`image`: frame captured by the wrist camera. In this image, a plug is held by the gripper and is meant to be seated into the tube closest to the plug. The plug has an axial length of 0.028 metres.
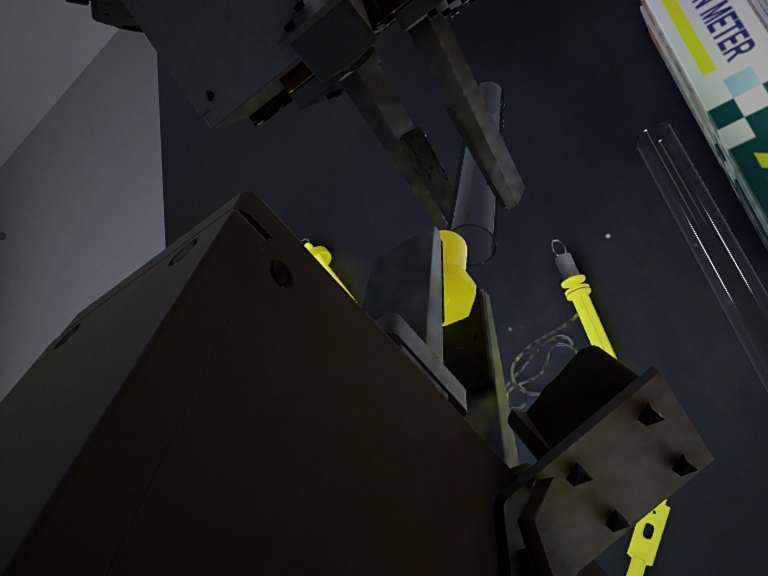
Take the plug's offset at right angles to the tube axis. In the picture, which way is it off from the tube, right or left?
left

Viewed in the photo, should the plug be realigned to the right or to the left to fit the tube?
Right

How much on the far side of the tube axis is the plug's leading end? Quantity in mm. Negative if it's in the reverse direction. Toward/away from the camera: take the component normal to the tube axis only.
1.3

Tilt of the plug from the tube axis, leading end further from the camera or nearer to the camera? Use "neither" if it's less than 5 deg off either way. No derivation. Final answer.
neither
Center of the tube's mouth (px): (470, 246)
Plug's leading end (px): (444, 248)
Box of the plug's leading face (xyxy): [423, 229, 467, 265]
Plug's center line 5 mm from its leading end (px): (443, 256)
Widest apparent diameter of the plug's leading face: 44 px
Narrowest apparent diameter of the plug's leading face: 36 px
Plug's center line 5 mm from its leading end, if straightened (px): (443, 256)
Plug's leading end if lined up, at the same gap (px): (469, 248)
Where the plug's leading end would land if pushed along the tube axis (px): (445, 246)
